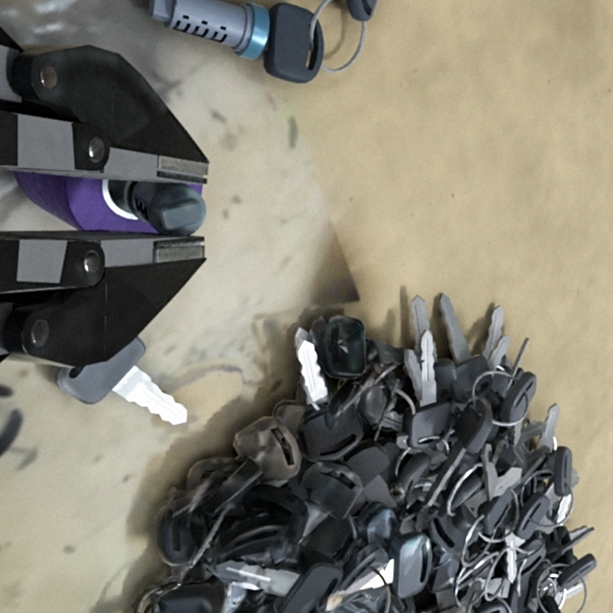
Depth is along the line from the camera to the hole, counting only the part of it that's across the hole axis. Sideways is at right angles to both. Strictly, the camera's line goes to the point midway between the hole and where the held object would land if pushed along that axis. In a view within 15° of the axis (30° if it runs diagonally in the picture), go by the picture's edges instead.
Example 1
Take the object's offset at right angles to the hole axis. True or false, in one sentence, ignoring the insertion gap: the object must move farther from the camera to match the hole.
False, it must not move farther from the camera.
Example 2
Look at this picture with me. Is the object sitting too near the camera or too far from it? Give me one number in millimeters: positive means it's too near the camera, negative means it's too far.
-3.3 mm
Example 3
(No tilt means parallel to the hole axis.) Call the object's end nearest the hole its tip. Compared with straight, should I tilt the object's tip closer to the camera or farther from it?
Closer to the camera.
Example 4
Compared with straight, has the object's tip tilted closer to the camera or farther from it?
Farther from the camera.
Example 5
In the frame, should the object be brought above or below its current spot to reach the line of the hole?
Above
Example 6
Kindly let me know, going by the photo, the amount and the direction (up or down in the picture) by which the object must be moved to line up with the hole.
Up, 0.6 mm
